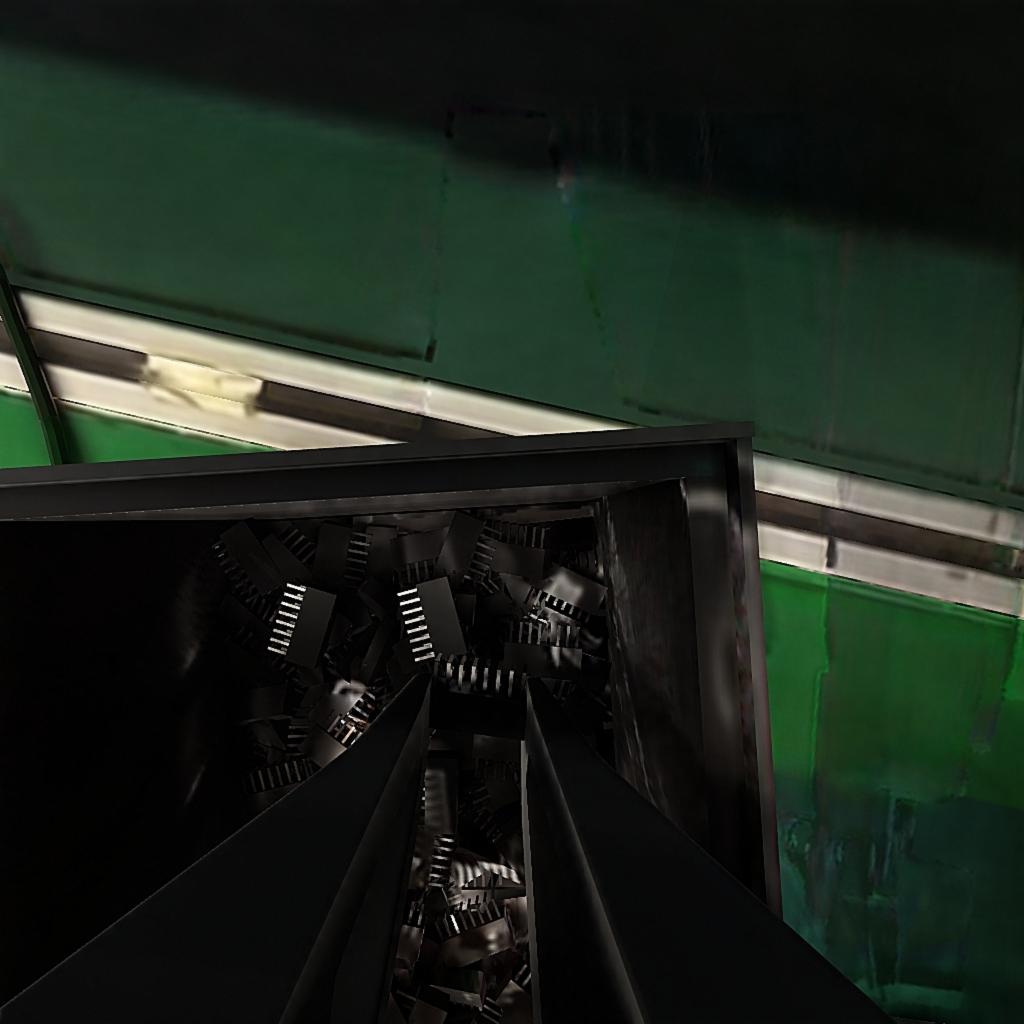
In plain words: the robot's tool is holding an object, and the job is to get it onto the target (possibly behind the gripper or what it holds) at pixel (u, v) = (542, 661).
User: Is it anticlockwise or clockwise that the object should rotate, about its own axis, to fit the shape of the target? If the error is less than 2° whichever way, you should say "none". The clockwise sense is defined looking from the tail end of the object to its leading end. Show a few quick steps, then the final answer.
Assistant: Across its leading end, its midline runs from (432, 683) to (529, 696)
Matched to the target, that would run from (432, 683) to (529, 695)
So it's rolled about 1° clockwise
Final answer: none

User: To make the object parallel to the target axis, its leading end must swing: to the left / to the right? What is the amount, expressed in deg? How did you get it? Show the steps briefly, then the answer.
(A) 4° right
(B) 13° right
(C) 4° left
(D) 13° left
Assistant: Leading end at (480, 689)
10 mm back along its center line: (472, 716)
If it were straight, that would be at (476, 707)
The difference has a component of 3.6 px to the left
At about 5.25 px/mm, that's 3.6 / 5.25 = 0.7 mm
Its tail end leans asin(0.7 / 10) = 4° that way, so its leading end points to the right
Final answer: C

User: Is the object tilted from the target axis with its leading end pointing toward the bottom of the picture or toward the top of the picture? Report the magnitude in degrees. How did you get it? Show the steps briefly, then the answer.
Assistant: Leading end at (480, 689)
10 mm back along its center line: (472, 716)
If it were straight, that would be at (476, 707)
The difference has a component of 9.4 px toward the bottom of the picture
At about 5.28 px/mm, that's 9.4 / 5.28 = 1.8 mm
Its tail end leans asin(1.8 / 10) = 10° that way, so its leading end points toward the top of the picture
Final answer: 10° up

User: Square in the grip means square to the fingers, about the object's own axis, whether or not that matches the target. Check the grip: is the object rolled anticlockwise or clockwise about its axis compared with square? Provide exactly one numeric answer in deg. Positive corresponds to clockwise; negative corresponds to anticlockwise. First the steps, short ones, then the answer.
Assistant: Across its leading end, its midline runs from (432, 683) to (529, 696)
Square in the fingers, that would run from (432, 684) to (529, 695)
So it's rolled about 1° clockwise
Final answer: 1

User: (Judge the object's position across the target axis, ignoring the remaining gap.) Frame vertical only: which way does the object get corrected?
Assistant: Toward the bottom

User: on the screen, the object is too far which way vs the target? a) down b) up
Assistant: b

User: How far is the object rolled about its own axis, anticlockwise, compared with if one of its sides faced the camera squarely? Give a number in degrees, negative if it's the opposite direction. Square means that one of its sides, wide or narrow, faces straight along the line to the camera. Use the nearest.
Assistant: 11

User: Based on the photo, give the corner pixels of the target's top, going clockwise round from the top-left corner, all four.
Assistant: (504, 641), (582, 648), (579, 681), (501, 674)

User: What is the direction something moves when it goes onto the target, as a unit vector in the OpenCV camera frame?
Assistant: [0.02, 0.01, 1.00]

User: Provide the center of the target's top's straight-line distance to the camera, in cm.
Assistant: 14.4 cm

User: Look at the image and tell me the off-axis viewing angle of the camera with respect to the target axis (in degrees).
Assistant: 16

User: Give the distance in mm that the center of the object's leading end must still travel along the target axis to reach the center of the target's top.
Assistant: 29.8 mm

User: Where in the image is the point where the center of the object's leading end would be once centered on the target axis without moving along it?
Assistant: (547, 701)

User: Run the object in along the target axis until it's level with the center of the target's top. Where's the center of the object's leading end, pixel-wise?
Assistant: (489, 652)

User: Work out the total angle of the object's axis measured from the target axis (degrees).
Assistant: 11
